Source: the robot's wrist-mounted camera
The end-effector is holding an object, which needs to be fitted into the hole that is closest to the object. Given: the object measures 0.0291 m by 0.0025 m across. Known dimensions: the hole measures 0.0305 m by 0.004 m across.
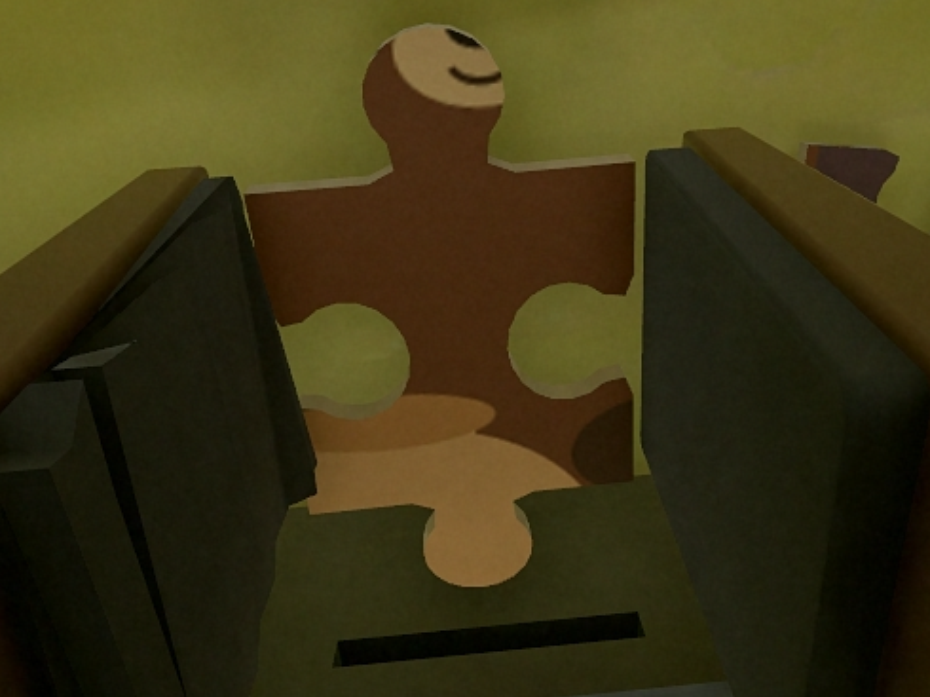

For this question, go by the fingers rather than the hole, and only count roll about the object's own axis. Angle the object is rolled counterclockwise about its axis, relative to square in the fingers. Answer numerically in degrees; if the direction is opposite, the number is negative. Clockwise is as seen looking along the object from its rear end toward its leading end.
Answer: 1
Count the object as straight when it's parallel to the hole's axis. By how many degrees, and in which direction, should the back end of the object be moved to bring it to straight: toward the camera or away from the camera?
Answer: 6°, away from the camera
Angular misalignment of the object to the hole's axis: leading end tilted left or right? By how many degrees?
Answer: 0 deg
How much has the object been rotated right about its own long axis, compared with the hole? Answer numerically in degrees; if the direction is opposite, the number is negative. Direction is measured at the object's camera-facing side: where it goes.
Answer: 1
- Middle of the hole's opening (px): [489, 639]
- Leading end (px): [481, 578]
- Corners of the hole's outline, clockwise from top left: [337, 640], [637, 611], [645, 637], [332, 667]
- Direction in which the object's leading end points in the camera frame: [0.06, 0.88, 0.46]
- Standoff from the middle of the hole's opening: 0.0070 m
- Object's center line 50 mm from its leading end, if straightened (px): [425, 21]
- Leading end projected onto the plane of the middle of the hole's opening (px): [487, 636]
